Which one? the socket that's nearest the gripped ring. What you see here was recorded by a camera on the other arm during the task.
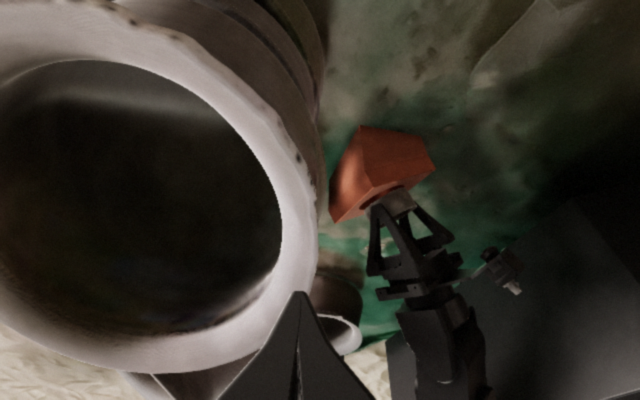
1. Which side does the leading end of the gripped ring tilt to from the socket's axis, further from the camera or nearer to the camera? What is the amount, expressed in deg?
nearer, 2°

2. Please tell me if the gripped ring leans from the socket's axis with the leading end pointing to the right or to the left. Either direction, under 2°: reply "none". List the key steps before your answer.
Leading end at (384,200)
20 mm back along its center line: (393,214)
If it were straight, that would be at (392,214)
The difference has a component of 0.9 px to the right
At about 0.85 px/mm, that's 0.9 / 0.85 = 1.1 mm
Its rear end leans asin(1.1 / 20) = 3° that way, so its leading end points to the left
=> left

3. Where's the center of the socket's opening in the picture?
(381,197)

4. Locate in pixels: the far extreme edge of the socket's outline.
(383,202)

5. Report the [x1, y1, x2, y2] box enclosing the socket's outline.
[359, 184, 404, 209]

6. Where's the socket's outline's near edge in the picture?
(379,193)

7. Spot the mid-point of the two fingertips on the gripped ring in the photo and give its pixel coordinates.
(389,199)

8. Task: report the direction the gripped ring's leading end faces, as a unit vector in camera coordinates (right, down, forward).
[-0.46, -0.85, 0.26]

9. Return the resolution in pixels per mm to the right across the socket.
0.8

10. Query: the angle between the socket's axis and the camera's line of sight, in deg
78°

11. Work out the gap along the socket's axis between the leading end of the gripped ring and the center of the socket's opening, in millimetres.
5.7 mm

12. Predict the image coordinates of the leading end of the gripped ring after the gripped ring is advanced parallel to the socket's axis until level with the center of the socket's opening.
(382,195)
